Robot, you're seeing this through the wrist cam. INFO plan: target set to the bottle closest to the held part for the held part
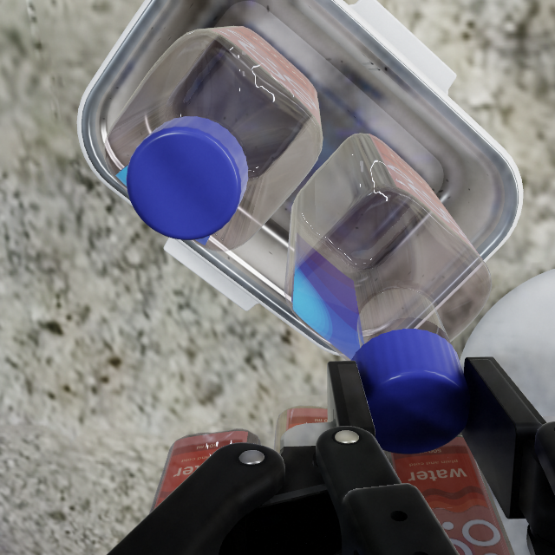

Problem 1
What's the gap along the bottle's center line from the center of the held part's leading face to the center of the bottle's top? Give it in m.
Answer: 0.0066 m
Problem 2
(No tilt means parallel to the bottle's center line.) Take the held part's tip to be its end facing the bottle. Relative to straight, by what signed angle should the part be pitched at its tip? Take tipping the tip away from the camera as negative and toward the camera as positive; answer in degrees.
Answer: -12°
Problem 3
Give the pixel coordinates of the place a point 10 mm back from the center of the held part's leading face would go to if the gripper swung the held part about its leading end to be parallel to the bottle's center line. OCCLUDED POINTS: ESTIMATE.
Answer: (408, 392)
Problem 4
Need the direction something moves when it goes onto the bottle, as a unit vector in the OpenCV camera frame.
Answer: [0.04, -0.37, 0.93]
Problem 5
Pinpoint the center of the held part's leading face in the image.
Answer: (403, 372)
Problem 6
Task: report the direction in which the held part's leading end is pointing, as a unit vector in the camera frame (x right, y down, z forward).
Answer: [0.00, -0.55, 0.84]
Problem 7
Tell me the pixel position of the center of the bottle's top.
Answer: (407, 358)
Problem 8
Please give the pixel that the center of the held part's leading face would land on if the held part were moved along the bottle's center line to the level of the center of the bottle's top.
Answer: (400, 361)
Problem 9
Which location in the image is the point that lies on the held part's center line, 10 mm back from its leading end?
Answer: (409, 398)
